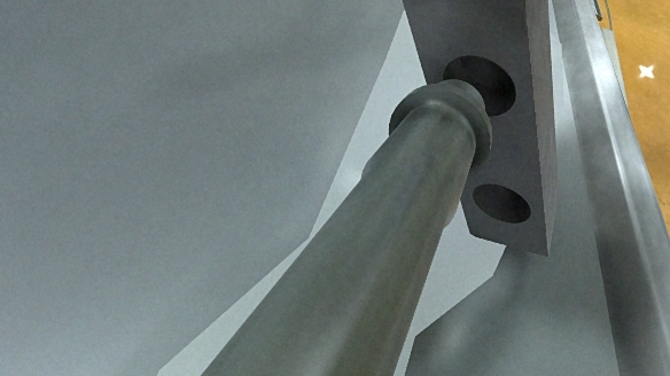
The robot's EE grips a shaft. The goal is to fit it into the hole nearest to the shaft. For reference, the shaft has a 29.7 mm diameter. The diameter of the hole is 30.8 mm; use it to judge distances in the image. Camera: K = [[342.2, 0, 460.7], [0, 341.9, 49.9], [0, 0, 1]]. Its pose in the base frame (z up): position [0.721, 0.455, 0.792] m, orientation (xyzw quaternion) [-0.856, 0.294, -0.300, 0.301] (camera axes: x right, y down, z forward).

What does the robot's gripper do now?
Tilt the shaft's tail end 23° away from the camera, pivoting on its leading end. Move the shaft 4 mm right and 6 mm away from the camera. Then guide it straight in.
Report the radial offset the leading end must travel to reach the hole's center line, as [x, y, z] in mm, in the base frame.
[1.5, -3.8, -5.8]
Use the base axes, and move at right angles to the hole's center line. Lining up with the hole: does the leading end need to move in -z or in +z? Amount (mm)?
6 mm -z
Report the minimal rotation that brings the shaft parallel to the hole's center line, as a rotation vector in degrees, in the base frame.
[8, -21, 0]
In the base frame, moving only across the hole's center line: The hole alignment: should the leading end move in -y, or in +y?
-y
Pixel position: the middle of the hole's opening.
(478, 87)
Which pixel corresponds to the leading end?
(455, 107)
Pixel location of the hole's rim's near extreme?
(492, 61)
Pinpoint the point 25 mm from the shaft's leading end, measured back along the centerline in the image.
(436, 142)
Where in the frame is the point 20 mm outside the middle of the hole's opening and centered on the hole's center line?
(460, 122)
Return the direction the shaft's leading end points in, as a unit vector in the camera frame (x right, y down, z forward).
[0.20, -0.23, 0.95]
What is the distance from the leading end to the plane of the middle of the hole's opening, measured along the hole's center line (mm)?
20
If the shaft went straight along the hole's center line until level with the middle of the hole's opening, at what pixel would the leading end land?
(474, 73)
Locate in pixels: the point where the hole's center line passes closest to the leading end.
(460, 122)
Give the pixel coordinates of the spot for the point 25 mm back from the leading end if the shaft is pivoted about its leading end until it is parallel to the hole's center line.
(423, 164)
